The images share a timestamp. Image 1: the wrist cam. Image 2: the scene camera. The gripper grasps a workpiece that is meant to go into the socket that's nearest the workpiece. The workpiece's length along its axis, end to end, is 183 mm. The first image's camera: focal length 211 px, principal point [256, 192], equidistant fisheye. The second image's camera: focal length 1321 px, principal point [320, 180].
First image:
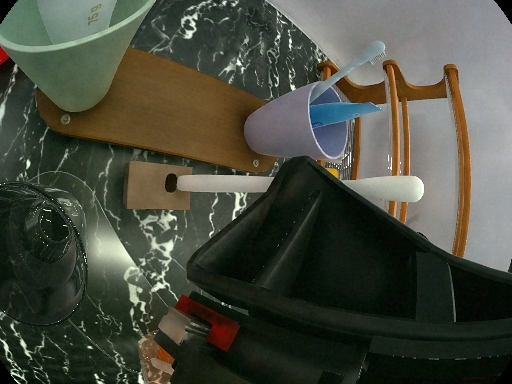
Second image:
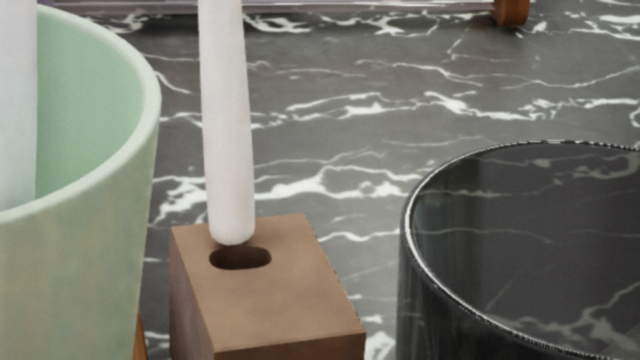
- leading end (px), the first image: [178, 183]
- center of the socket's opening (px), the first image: [171, 182]
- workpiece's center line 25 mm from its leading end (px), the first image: [193, 183]
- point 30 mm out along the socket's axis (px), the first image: [182, 183]
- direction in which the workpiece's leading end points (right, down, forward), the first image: [-0.80, -0.04, 0.60]
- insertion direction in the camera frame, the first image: [-0.65, -0.06, 0.76]
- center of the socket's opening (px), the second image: [240, 258]
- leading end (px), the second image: [233, 244]
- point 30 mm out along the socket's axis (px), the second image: [243, 165]
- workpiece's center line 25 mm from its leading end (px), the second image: [228, 161]
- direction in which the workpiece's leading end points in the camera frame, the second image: [0.03, 0.94, 0.33]
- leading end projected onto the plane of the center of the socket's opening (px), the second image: [233, 245]
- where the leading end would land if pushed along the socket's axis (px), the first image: [178, 183]
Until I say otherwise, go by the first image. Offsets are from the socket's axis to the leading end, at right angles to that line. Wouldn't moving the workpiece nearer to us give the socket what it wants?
Yes
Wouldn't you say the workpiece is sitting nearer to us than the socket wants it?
No
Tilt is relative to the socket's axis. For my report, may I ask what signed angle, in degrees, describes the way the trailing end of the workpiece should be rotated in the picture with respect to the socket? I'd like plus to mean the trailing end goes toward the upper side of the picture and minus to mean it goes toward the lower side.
-2°
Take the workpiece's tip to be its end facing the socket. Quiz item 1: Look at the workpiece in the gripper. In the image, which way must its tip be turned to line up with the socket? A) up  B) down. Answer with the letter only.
A
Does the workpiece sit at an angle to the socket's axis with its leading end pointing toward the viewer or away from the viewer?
toward
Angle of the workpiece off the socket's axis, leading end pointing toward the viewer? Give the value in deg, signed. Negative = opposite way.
+12
